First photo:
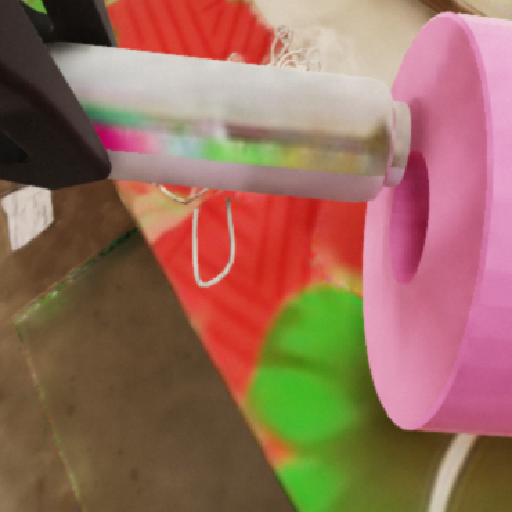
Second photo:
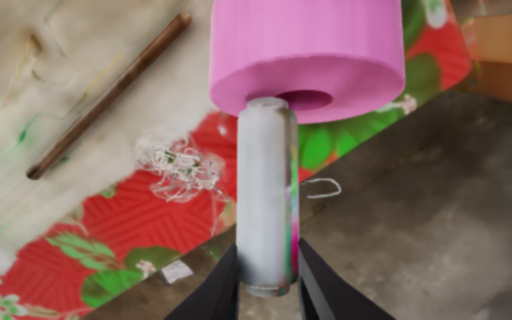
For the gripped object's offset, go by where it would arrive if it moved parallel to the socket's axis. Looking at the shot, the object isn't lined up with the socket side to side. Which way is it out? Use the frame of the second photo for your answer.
Left

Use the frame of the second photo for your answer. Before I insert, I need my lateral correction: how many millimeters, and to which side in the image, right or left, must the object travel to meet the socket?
15 mm, right

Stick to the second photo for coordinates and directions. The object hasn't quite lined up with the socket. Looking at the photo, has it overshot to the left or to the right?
It has overshot to the left.

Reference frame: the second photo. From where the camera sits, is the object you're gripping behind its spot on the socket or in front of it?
In front

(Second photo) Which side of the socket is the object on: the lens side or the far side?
the lens side

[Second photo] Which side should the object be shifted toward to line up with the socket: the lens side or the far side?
the far side
